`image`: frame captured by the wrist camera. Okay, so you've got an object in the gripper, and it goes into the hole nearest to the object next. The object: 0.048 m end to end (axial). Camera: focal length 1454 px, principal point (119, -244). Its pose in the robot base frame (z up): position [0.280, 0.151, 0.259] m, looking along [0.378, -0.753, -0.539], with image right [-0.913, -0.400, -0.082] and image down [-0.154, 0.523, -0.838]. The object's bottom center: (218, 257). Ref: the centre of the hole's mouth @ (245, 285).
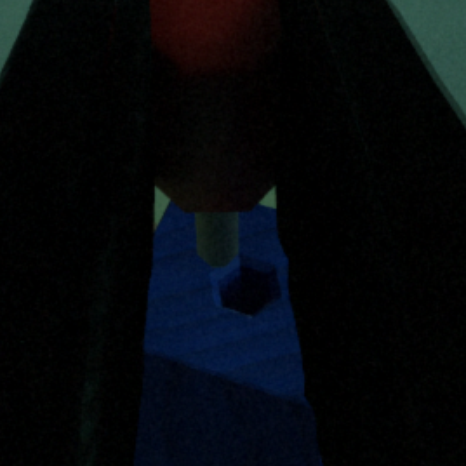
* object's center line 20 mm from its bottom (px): (215, 166)
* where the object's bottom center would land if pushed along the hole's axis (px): (223, 339)

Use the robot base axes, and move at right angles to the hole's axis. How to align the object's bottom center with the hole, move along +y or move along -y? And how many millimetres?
7.0 mm -y

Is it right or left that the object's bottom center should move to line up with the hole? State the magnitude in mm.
2.7 mm right

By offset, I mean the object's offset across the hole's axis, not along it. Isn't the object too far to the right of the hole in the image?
No

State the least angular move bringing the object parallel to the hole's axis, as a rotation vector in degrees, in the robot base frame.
[14, 7, 0]

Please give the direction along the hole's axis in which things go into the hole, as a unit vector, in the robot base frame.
[0.00, 0.00, -1.00]

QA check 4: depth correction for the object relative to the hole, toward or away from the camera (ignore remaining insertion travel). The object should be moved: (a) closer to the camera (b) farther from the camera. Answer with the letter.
b

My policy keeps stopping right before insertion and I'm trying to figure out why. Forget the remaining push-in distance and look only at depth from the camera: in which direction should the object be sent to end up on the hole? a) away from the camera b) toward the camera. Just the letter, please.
a

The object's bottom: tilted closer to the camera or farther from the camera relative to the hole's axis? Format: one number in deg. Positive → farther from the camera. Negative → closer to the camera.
16

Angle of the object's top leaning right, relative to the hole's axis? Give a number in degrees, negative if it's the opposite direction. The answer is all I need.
1

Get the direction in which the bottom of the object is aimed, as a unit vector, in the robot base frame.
[0.12, -0.24, -0.96]
